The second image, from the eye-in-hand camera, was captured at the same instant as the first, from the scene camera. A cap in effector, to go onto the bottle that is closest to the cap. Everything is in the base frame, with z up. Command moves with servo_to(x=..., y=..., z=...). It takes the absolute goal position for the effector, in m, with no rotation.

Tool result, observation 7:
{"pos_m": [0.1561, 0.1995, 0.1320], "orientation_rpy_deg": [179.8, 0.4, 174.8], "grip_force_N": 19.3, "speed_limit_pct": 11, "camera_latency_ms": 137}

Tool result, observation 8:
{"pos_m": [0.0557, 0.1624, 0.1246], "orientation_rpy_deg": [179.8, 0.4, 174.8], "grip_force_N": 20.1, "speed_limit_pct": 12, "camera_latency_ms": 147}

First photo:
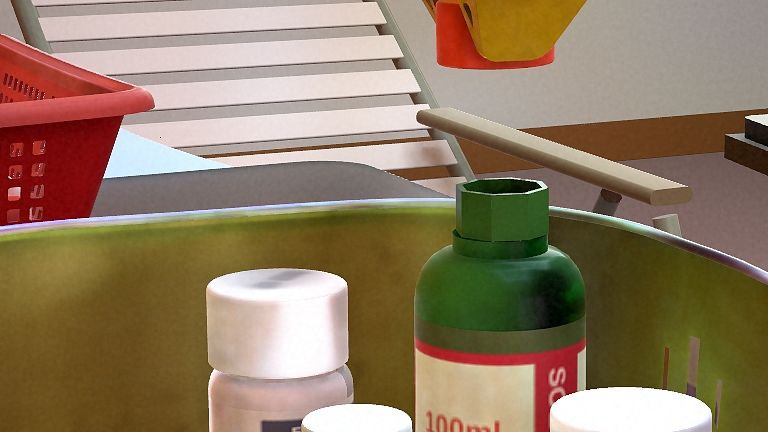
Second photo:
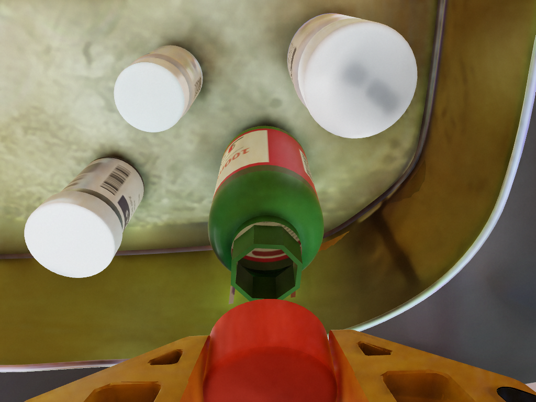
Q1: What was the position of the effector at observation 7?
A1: [0.1561, 0.1995, 0.1320]

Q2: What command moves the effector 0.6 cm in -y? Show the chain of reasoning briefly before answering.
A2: Now at [0.0557, 0.1624, 0.1246]
Move by [0.0000, -0.0060, 0.0000]
x: 0.0557 + 0.0000 = 0.0557
y: 0.1624 - 0.0060 = 0.1564
z: 0.1246 + 0.0000 = 0.1246
Answer: servo_to(x=0.0557, y=0.1564, z=0.1246)
